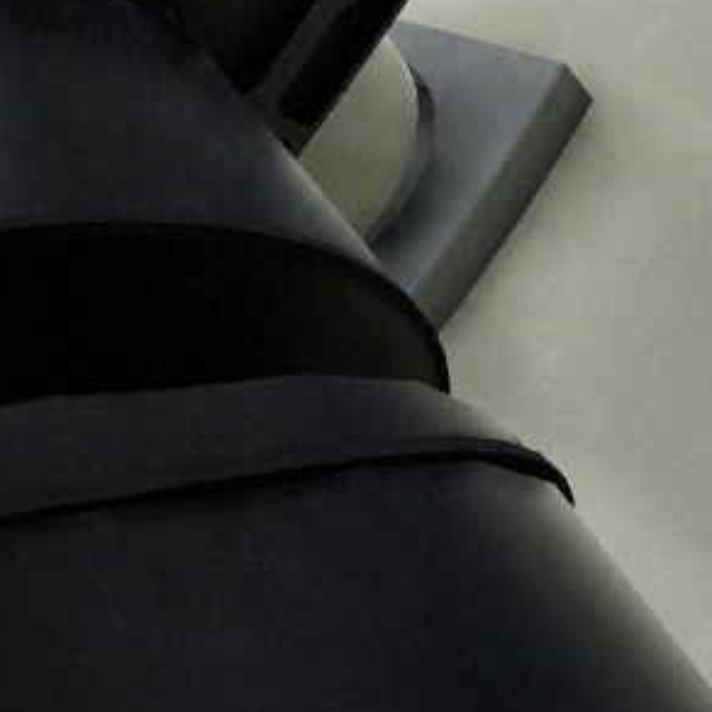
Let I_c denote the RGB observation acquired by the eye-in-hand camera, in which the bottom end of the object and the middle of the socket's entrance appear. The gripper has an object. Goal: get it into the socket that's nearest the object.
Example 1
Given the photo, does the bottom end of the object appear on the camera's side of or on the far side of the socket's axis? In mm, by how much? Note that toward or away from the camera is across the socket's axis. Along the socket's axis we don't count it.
Camera's side, 13.3 mm

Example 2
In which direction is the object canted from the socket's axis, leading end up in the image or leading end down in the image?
Up

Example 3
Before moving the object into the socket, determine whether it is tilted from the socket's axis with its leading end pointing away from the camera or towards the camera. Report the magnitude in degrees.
Towards, 5 deg

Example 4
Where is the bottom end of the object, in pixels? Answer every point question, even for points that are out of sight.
(335, 158)

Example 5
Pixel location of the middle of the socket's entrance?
(331, 162)

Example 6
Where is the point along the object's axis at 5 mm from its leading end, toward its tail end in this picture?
(320, 150)

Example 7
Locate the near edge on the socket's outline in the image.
(397, 214)

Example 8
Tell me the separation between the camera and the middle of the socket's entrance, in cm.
21.8 cm

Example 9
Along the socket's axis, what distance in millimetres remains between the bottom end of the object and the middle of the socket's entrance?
9.9 mm

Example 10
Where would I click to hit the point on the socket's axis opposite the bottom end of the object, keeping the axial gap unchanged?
(308, 144)

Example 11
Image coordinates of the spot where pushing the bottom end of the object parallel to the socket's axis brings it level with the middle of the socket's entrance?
(358, 176)

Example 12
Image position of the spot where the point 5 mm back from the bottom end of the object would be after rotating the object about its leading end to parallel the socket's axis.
(323, 148)
